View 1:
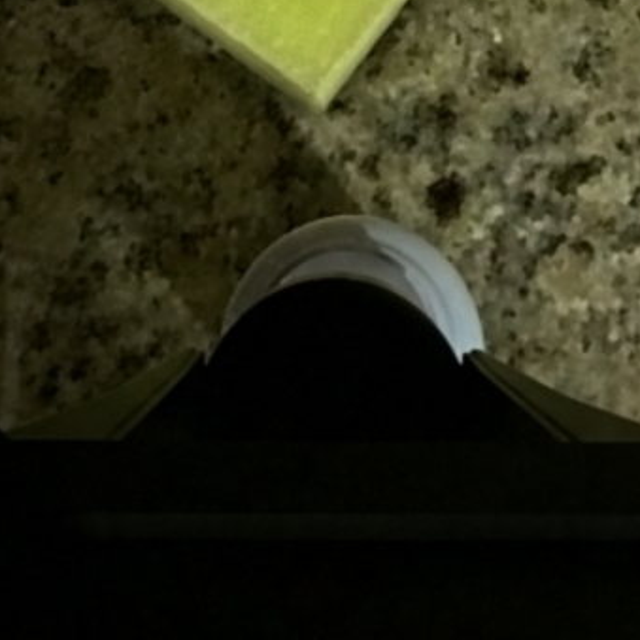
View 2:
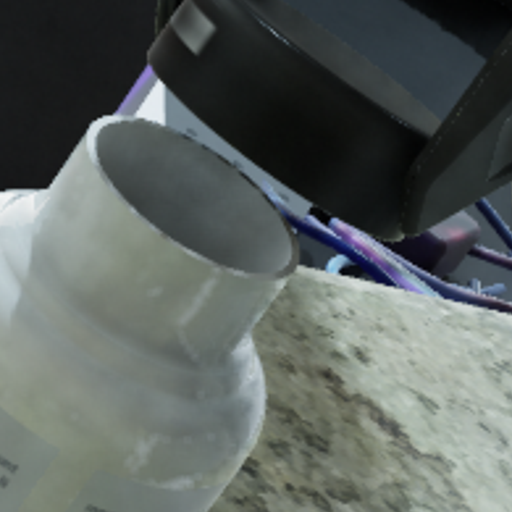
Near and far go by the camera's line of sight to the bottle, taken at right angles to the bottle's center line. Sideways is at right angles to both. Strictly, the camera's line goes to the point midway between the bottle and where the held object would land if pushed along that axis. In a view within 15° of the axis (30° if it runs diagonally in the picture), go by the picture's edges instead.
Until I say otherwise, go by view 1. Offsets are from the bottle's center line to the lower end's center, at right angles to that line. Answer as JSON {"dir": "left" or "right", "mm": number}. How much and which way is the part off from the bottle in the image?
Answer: {"dir": "left", "mm": 1}
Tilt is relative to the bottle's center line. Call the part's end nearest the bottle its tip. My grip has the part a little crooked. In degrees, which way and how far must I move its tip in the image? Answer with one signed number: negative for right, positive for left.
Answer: -3°
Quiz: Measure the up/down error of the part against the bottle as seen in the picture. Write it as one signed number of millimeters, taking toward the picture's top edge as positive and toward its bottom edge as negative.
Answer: -10 mm
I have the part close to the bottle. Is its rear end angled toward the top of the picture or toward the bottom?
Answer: Bottom
